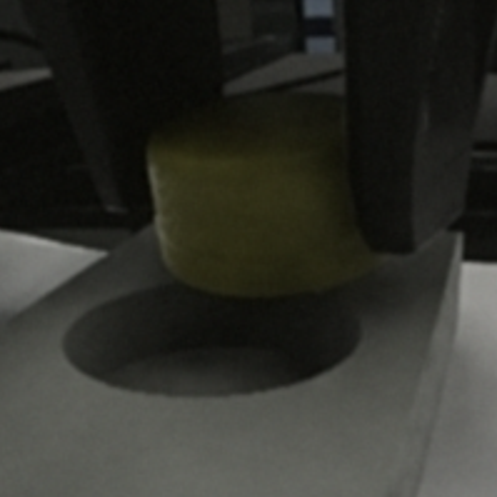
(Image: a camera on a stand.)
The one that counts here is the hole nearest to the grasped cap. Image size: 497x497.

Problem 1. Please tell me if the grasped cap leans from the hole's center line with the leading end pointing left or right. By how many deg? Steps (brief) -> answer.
Leading end at (280, 240)
10 mm back along its center line: (271, 168)
If it were straight, that would be at (278, 165)
The difference has a component of 7.1 px left
At about 7.84 px/mm, that's 7.1 / 7.84 = 0.9 mm
Its back end leans asin(0.9 / 10) = 5° that way, so its leading end points right
Answer: Right, 5°
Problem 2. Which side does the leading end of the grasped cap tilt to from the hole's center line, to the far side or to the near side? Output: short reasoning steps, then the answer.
If it were straight, the grasped cap would be seen about 74° from end-on
It's seen about 65° from end-on
Its back end leans 74 - 65 = 9° to the near side, so its leading end points to the far side
Answer: Far side
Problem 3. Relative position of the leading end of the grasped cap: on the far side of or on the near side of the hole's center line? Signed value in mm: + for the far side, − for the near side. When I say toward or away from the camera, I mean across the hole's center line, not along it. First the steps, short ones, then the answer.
Leading end at (280, 240), hole at (211, 328)
Gap along the axis ≈ 5.2 mm
Pushed straight in, it lands at (281, 277)
Its miss has a component of 49.0 px to the far side
Scale that way ≈ 2.83 px/mm
Offset = 49.0 / 2.83 = 17.3 mm
Answer: 17.3
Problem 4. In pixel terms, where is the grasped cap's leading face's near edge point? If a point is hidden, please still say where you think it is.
(289, 296)
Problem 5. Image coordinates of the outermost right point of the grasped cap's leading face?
(397, 227)
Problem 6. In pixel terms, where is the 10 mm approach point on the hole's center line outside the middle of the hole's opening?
(207, 245)
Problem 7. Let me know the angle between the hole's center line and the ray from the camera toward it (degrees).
68°
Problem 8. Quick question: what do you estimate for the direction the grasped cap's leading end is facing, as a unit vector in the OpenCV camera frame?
[0.20, 0.83, 0.52]
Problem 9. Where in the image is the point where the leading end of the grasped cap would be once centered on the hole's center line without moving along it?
(209, 286)
